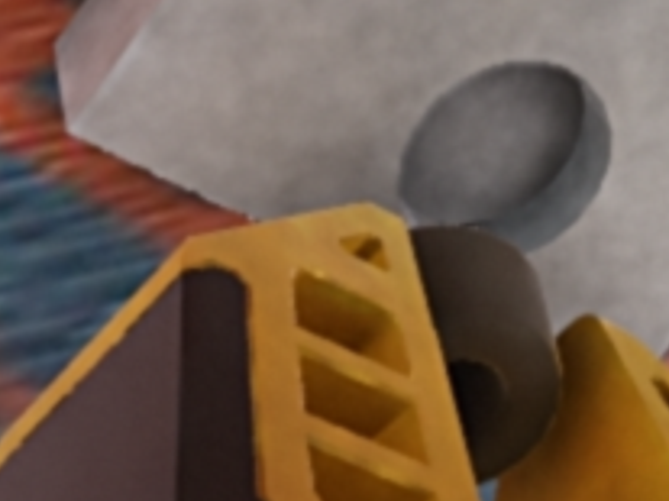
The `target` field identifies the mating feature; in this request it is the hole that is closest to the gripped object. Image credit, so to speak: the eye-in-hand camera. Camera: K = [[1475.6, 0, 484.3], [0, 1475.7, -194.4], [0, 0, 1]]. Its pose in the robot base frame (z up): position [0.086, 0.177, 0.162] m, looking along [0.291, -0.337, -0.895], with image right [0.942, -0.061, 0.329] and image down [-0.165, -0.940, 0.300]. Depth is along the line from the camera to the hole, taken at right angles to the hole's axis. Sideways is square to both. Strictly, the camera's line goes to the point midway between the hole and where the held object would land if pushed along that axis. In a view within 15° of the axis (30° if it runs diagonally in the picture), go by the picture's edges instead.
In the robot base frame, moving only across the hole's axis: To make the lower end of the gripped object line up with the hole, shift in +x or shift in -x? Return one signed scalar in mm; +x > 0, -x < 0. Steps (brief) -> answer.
Move right ≈ 15.9 mm, along [0.93, 0.36, 0.00]
Move away from the camera ≈ -2.7 mm, along [0.36, -0.93, 0.00]
x: 15.9 × 0.93 + -2.7 × 0.36 = 13.8 mm
Answer: 13.8
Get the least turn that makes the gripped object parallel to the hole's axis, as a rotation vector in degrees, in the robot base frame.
[-4, 7, 0]
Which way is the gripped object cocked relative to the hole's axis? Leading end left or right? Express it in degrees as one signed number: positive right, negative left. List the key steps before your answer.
Leading end at (428, 315)
10 mm back along its center line: (445, 383)
If it were straight, that would be at (457, 375)
The difference has a component of 14.5 px left
At about 10.06 px/mm, that's 14.5 / 10.06 = 1.4 mm
Its back end leans asin(1.4 / 10) = 8° that way, so its leading end points right
Answer: 8
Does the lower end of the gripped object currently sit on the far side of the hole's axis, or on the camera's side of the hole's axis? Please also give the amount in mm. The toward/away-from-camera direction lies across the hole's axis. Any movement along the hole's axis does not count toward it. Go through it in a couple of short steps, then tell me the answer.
Leading end at (428, 315), hole at (507, 163)
Gap along the axis ≈ 11.7 mm
Pushed straight in, it lands at (398, 253)
Its miss has a component of 19.3 px away from the camera
Scale that way ≈ 7.05 px/mm
Offset = 19.3 / 7.05 = 2.7 mm
Answer: Far side, 2.7 mm
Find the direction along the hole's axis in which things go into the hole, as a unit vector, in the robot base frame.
[0.00, 0.00, -1.00]
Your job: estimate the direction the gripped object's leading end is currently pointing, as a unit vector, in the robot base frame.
[0.13, 0.06, -0.99]
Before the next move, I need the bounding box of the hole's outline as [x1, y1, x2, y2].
[399, 61, 611, 262]
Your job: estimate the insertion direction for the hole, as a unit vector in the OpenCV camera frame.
[-0.33, -0.30, 0.90]
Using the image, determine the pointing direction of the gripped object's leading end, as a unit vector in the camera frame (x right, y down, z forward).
[-0.21, -0.38, 0.90]
